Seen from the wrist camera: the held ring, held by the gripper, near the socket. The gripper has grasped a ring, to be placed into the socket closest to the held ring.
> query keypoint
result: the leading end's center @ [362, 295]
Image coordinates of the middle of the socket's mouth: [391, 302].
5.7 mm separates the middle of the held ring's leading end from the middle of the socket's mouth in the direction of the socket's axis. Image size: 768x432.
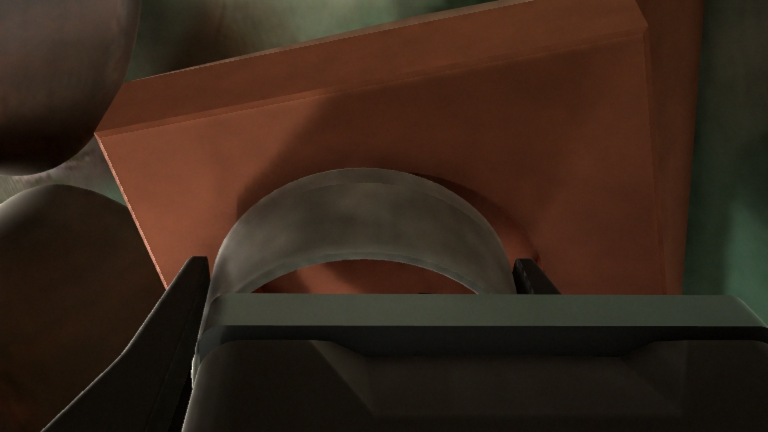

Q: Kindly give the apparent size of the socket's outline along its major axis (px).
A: 308
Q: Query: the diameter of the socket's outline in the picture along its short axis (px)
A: 238
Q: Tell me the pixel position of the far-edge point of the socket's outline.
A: [384, 410]
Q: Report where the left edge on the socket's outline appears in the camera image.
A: [238, 293]
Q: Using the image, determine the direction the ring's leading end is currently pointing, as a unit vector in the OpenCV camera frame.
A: [-0.02, -0.54, 0.84]
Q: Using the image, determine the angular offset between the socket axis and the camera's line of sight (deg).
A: 40
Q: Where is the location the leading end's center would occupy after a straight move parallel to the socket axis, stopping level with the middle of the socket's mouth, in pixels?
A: [364, 276]
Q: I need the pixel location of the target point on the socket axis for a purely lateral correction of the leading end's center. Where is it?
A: [391, 320]
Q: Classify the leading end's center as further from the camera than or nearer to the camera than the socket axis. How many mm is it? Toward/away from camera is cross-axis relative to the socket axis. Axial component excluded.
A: 6.1 mm nearer
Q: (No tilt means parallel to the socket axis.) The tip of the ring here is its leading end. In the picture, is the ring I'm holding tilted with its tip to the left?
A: Yes
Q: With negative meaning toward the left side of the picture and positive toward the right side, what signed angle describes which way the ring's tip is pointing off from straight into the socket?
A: -3°
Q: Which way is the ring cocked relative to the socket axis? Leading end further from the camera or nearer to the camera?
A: further
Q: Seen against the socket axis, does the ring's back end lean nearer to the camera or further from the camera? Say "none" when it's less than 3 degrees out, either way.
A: none
